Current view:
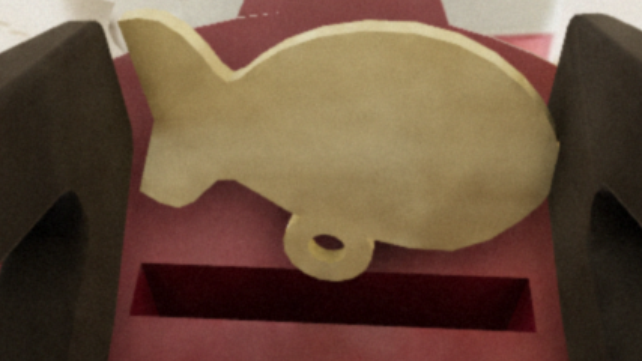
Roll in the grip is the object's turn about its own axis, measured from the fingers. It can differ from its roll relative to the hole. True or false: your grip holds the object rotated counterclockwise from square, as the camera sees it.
False

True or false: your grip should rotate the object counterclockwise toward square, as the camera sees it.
True

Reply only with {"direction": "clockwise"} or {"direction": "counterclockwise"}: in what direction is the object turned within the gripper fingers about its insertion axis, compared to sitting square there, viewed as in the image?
{"direction": "clockwise"}

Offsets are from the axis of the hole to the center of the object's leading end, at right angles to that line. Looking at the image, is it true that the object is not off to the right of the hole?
Yes

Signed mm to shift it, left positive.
-0.6 mm

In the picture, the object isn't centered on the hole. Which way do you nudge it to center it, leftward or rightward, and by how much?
Rightward, 0.6 mm

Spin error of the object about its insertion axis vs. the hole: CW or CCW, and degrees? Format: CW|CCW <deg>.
CW 9

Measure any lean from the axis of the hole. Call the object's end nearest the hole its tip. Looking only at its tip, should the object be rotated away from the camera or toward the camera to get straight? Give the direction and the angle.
Away from the camera, 14°

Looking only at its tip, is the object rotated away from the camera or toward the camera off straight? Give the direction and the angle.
Toward the camera, 14°

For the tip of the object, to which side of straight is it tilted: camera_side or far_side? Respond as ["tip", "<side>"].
["tip", "camera_side"]
